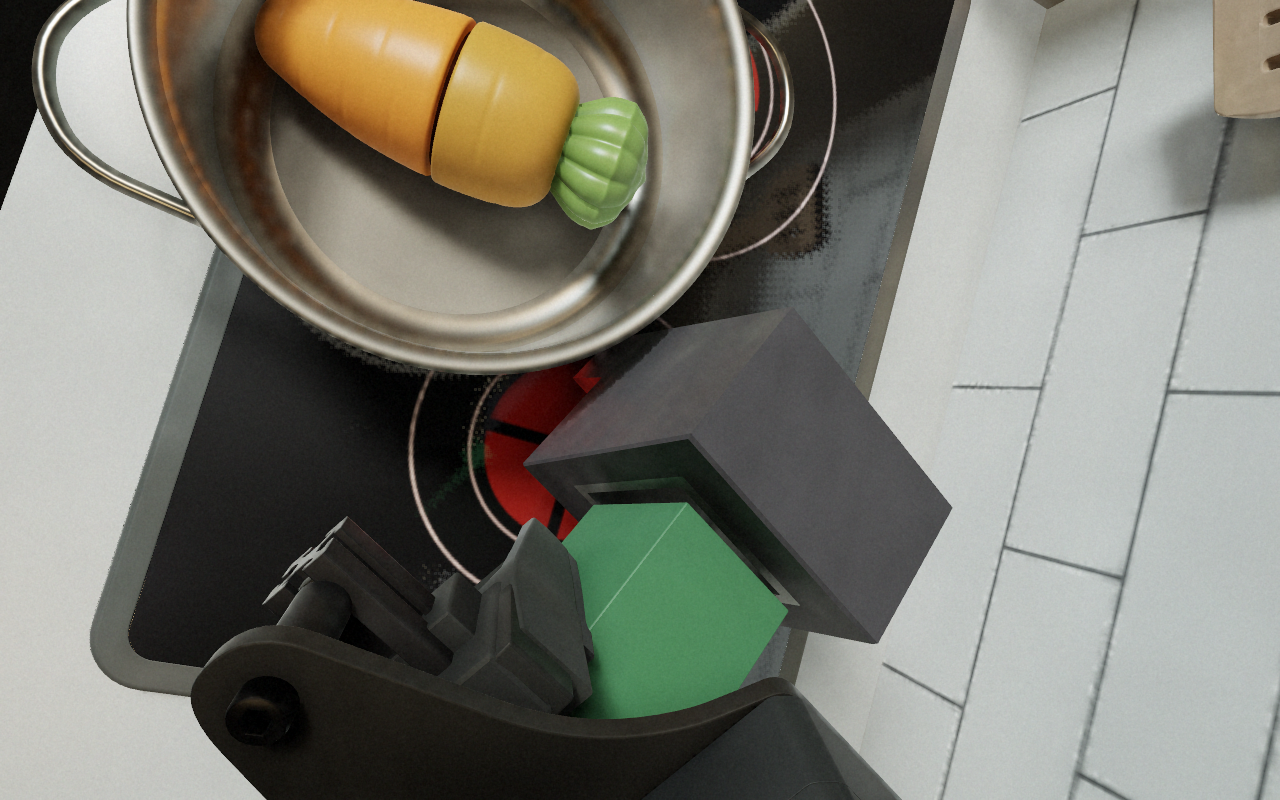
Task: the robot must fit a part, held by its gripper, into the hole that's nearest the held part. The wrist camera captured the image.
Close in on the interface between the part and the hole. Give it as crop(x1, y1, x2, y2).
crop(530, 400, 920, 790)
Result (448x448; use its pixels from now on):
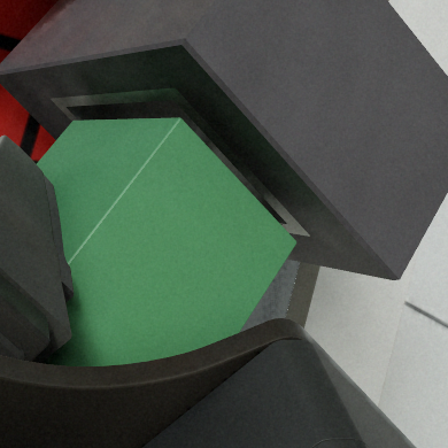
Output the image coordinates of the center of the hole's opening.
(166, 160)
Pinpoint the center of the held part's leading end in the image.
(175, 174)
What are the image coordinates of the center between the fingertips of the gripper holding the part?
(51, 274)
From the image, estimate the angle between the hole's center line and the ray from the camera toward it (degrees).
71°
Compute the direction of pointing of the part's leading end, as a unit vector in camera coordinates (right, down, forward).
[0.60, -0.68, 0.42]
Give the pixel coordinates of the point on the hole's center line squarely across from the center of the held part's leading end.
(155, 175)
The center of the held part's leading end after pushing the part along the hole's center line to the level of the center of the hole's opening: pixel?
(186, 159)
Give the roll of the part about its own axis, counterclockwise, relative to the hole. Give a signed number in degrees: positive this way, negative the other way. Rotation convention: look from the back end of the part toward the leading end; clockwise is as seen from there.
+1
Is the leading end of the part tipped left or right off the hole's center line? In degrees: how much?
0°
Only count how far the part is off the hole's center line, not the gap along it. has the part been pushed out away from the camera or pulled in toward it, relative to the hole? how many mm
pulled in toward the camera, 6 mm
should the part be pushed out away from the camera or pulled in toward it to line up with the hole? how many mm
pushed out away from the camera, 6 mm
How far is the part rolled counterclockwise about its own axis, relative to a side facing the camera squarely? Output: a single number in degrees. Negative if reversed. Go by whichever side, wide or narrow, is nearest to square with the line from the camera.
-25
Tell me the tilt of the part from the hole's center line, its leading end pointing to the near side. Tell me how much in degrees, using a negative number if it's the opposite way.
+1
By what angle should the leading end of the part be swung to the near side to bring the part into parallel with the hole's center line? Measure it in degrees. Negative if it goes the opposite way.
-1
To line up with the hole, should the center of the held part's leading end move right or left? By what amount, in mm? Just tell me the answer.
Left, 3 mm
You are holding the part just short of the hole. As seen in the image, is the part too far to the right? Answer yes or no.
Yes
